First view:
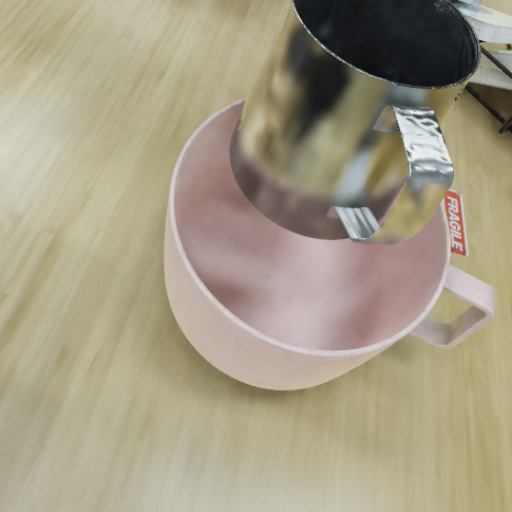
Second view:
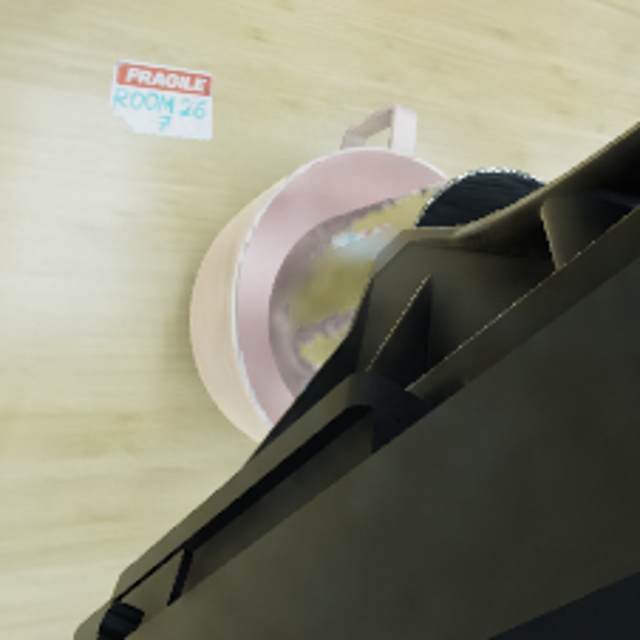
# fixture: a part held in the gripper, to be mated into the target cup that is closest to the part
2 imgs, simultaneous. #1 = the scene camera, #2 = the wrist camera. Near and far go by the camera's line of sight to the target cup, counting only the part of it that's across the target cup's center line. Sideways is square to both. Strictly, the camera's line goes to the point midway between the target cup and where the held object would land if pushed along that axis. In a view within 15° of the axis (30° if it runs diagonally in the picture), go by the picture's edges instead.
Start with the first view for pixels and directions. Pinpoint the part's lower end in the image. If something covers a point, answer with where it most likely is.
[312, 165]
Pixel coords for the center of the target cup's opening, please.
[315, 200]
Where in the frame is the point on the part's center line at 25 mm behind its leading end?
[330, 129]
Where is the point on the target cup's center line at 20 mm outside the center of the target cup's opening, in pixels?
[329, 176]
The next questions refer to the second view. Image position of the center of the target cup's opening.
[391, 305]
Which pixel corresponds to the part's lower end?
[366, 317]
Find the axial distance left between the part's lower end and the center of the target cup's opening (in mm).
5.5
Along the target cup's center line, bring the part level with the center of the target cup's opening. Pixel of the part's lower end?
[359, 318]
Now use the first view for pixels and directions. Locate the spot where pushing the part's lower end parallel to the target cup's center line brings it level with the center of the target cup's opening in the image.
[308, 171]
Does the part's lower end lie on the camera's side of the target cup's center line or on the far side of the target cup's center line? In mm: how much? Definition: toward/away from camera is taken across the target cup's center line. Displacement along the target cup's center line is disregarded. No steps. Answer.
12.1 mm to the far side
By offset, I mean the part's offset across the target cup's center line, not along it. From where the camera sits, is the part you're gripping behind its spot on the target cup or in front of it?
Behind
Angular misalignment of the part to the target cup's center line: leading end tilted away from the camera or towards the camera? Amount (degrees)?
3° towards
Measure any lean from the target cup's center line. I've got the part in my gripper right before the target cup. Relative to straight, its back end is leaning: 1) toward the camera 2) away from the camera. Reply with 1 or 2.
2
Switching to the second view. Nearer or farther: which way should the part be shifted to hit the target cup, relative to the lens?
Farther
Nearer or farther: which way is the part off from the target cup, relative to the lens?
Nearer
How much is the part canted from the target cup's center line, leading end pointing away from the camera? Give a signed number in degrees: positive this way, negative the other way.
3
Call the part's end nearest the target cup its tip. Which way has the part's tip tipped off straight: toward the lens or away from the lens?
Away from the lens, by 3°.
